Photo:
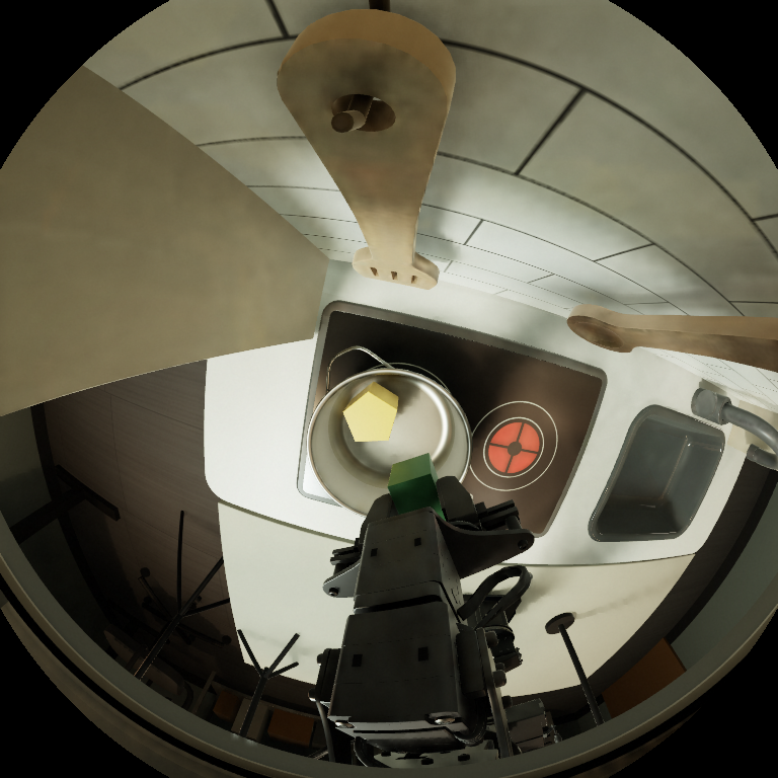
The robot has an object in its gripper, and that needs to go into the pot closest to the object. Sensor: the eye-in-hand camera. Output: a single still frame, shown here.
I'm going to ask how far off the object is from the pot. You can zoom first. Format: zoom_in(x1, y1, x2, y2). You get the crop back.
zoom_in(250, 220, 620, 590)
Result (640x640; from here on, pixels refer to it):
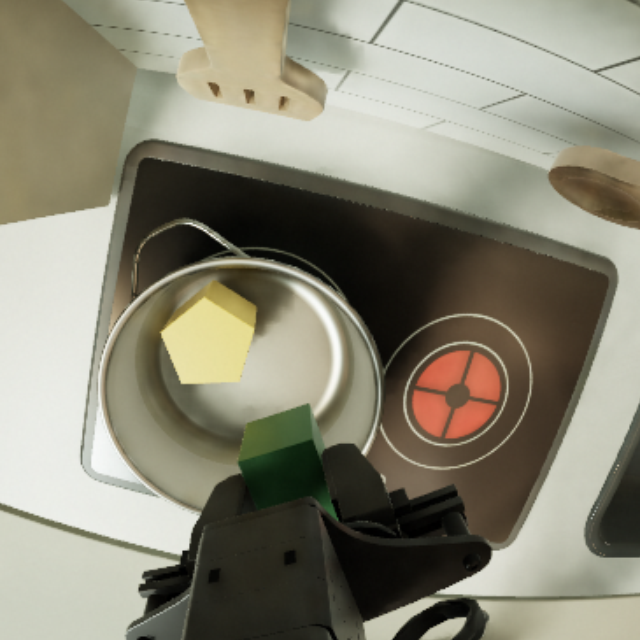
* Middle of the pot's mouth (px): (239, 403)
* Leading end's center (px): (293, 455)
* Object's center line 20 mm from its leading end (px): (293, 478)
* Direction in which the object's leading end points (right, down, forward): [0.09, -0.13, 0.99]
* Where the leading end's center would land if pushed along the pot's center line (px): (292, 440)
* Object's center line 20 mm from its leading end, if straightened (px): (295, 481)

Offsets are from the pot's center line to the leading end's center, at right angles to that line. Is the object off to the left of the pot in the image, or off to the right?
It's off to the right.

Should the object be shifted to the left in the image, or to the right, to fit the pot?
It should be shifted to the left.

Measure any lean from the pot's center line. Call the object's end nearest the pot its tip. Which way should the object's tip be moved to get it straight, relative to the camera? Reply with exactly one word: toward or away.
toward

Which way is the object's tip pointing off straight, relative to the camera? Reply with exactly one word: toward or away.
away

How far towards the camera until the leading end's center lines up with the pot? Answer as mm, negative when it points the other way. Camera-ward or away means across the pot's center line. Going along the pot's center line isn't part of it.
16.8

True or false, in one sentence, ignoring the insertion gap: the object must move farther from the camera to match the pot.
False, it must not move farther from the camera.

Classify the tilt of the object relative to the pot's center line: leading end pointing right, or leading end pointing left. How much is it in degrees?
2.3° right
